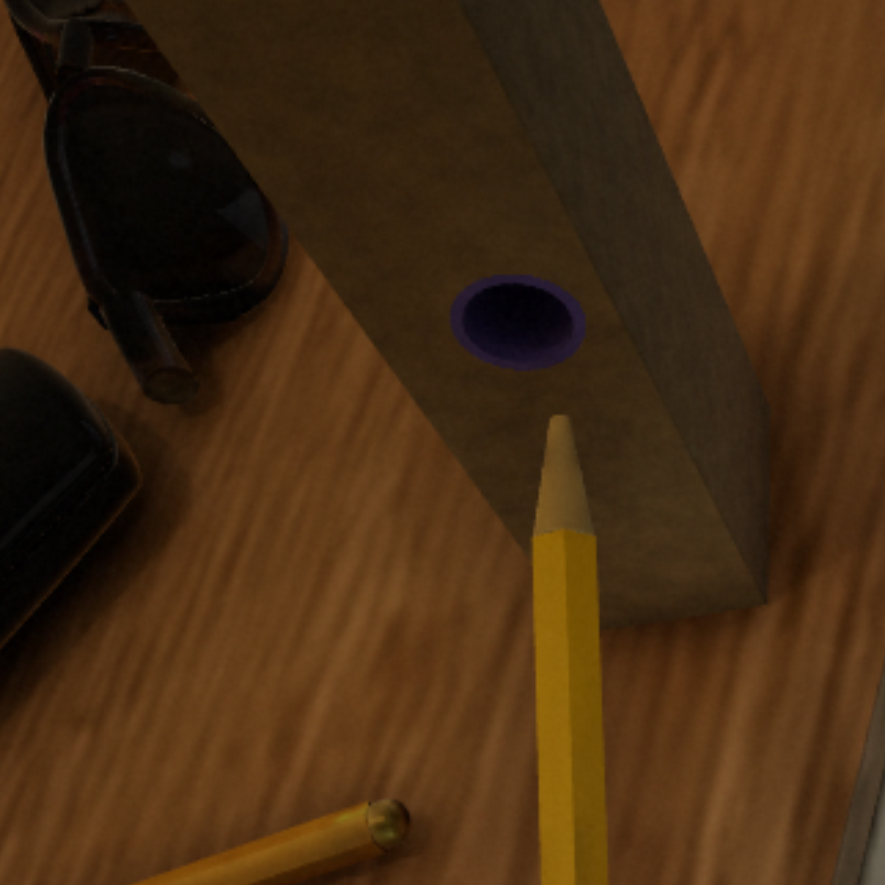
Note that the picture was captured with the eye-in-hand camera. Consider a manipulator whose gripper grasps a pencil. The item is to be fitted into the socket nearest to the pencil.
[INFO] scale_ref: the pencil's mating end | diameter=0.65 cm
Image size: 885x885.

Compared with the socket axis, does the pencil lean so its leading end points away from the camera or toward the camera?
toward
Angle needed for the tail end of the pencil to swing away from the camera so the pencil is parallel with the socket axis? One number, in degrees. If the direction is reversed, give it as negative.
-9
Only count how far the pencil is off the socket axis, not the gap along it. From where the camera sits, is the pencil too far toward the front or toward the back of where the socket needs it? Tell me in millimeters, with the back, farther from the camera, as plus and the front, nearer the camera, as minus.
+0.9 mm
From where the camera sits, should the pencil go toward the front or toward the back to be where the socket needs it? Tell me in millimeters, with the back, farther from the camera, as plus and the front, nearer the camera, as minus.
-0.9 mm
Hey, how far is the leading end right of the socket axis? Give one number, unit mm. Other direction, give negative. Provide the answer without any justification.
+5.4
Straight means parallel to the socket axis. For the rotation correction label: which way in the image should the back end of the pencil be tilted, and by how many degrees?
Left, 6°
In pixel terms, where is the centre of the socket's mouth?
[517, 323]
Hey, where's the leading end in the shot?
[559, 418]
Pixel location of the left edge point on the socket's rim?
[462, 318]
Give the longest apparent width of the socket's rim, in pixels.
112 px
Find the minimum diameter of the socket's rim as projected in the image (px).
78 px
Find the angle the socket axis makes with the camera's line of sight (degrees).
49°
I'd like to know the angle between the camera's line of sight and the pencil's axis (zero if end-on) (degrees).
60°
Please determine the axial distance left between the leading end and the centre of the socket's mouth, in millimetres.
11.5 mm
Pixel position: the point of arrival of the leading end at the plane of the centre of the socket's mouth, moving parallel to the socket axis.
[566, 334]
